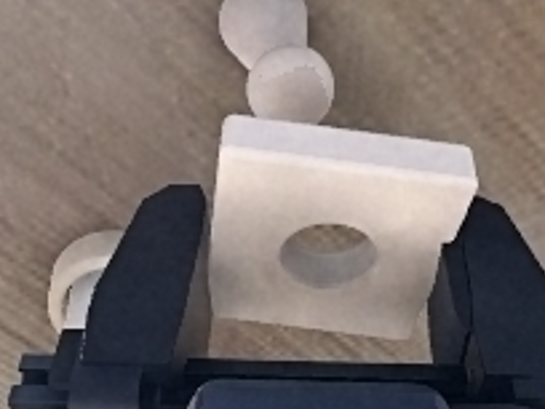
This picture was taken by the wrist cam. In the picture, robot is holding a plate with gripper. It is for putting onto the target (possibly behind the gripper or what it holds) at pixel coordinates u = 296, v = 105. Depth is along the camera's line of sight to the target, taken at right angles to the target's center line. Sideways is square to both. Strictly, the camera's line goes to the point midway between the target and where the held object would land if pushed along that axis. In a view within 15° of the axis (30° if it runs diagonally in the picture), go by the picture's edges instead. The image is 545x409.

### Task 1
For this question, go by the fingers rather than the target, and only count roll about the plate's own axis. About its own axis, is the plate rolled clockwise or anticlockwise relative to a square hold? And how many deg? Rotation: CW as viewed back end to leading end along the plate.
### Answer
9.3° clockwise

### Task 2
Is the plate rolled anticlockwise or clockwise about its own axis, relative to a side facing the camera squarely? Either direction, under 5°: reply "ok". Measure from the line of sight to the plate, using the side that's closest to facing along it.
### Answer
Clockwise

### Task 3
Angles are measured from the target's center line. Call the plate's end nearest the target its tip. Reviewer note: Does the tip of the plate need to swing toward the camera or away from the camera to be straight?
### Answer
The tip needs to swing 10.5° away from the camera.

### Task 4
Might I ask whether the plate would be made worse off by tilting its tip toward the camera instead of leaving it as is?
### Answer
Yes

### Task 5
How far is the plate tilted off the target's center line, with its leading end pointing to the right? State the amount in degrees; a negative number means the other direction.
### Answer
14.4

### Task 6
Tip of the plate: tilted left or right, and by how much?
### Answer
Right by 14.4°

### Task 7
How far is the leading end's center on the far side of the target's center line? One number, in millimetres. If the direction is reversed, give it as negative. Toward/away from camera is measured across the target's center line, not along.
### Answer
9.2

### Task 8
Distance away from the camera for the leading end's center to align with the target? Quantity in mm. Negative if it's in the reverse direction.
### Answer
-9.2

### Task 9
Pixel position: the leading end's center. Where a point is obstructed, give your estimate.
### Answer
(326, 218)

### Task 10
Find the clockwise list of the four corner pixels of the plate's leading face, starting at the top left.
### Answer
(224, 109), (474, 140), (406, 303), (206, 280)

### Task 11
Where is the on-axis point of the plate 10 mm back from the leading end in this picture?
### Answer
(326, 257)

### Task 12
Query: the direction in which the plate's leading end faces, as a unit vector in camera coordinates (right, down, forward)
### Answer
[0.07, -0.74, 0.66]

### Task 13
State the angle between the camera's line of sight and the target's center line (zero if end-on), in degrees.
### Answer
25.0

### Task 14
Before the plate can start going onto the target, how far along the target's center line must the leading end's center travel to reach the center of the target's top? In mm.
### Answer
32.2 mm

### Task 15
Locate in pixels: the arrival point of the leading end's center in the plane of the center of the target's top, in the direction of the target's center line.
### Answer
(299, 145)
